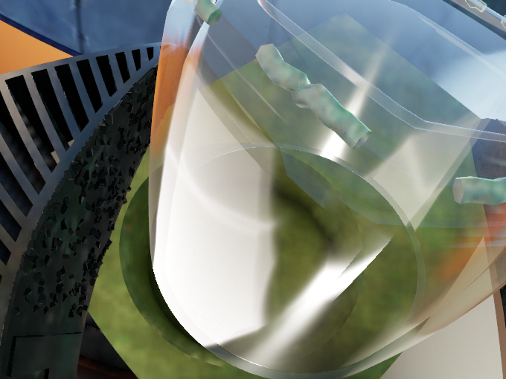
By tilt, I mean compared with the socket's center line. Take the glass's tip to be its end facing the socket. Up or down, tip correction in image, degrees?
Up 14.3°
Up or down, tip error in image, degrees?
Down 14.3°
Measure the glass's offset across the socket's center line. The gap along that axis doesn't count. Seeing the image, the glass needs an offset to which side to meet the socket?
The left
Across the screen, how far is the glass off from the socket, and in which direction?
14.6 mm to the right
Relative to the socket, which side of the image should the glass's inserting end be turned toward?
Right
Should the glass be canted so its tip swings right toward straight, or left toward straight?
Right
